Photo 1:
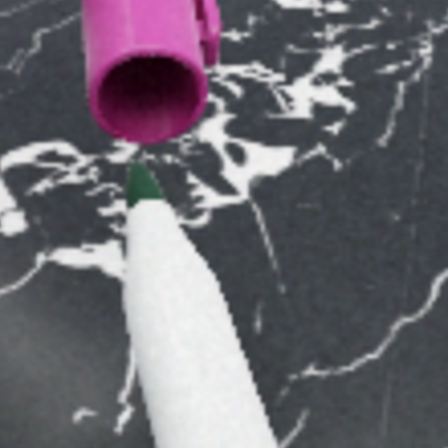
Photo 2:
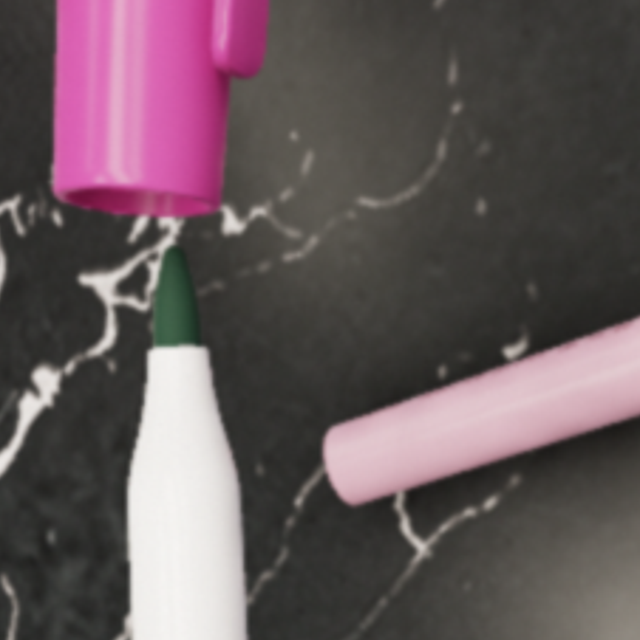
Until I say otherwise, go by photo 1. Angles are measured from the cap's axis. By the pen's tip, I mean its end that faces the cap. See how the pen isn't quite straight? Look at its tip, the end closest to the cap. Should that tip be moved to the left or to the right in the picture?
Right
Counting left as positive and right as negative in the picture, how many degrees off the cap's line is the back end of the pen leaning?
-5°
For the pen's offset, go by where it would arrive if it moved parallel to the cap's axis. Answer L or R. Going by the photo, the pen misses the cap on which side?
L
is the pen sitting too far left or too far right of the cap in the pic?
too far left
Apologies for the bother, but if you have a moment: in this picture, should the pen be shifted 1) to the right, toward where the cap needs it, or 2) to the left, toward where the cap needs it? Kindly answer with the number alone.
1
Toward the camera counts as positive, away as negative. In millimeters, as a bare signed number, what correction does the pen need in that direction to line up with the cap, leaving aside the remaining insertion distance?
5.9
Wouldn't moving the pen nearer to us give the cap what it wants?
Yes
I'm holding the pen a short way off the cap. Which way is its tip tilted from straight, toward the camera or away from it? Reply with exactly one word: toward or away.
toward
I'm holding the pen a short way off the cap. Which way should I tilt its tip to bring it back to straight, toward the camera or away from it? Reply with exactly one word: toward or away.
away
